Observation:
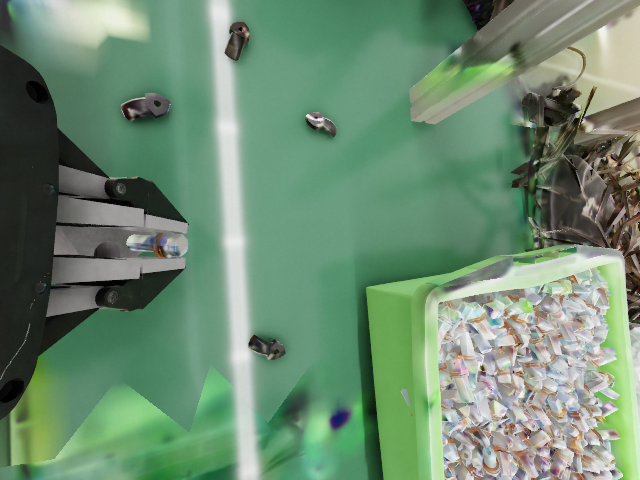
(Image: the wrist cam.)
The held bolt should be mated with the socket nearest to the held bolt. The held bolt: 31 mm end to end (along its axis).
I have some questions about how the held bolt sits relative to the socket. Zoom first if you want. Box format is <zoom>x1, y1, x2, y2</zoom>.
<zoom>70, 170, 200, 300</zoom>
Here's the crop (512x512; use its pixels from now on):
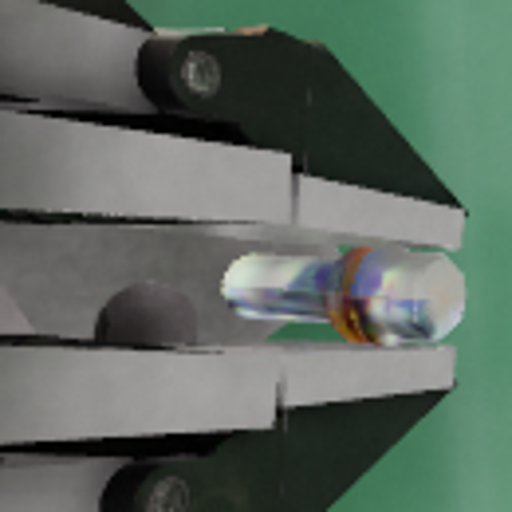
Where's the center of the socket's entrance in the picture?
[148, 332]
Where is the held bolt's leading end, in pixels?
[245, 286]
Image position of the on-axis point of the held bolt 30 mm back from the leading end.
[436, 297]
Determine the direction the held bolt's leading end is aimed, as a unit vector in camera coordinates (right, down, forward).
[-1.00, -0.06, 0.07]
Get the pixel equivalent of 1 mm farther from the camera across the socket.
6.7
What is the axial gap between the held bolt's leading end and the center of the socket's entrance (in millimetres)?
18 mm
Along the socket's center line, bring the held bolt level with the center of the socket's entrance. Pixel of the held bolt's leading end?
[153, 280]
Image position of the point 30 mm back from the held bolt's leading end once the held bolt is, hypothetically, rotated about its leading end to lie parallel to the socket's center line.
[414, 295]
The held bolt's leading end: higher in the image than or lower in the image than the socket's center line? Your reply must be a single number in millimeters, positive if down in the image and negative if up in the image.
-8
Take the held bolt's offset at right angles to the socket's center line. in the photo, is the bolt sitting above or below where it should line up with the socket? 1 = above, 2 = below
1
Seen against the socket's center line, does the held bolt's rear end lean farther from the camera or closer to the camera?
Farther
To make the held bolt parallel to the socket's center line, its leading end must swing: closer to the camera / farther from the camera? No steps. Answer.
Farther
